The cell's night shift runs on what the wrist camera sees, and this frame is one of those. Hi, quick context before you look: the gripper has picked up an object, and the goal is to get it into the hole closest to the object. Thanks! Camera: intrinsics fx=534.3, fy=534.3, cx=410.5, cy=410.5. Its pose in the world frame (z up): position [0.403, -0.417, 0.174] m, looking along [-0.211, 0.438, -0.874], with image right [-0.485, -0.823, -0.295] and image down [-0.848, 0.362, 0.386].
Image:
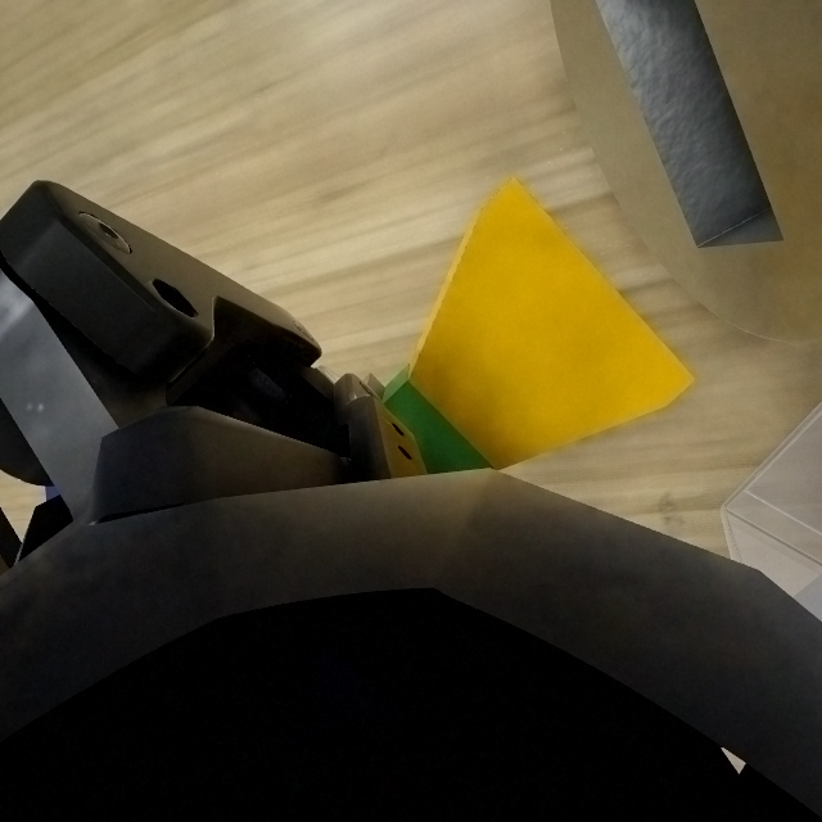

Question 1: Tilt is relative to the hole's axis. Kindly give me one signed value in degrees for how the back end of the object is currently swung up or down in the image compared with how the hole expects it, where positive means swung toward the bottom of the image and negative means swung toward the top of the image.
+16°

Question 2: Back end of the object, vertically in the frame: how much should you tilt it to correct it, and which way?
16°, up

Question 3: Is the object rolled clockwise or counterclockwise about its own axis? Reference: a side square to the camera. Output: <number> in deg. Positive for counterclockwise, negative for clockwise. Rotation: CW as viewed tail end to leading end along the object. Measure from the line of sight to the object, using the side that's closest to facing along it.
-12

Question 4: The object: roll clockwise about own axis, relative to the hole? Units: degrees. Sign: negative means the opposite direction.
-1

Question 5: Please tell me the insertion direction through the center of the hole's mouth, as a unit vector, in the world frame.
[0.00, -0.95, -0.30]

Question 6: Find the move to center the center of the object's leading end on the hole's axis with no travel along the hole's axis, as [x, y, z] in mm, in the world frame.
[28.4, -6.9, 21.9]

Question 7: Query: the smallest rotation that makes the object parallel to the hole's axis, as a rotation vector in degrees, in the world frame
[-3, 5, -15]

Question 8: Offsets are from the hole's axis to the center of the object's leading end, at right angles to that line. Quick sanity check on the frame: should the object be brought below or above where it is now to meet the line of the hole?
Above

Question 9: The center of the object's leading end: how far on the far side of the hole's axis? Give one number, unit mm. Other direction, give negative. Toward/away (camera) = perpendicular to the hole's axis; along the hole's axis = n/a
24.8

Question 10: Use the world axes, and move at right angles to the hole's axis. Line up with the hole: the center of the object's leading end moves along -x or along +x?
+x
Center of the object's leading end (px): (587, 282)
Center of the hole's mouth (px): (675, 94)
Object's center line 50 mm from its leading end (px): (447, 416)
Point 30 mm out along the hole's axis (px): (537, 175)
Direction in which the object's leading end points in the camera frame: [0.71, -0.69, -0.16]
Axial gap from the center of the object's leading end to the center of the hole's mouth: 24.6 mm
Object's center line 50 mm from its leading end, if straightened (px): (417, 374)
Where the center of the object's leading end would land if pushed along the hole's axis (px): (677, 233)
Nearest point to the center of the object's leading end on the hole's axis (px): (561, 161)
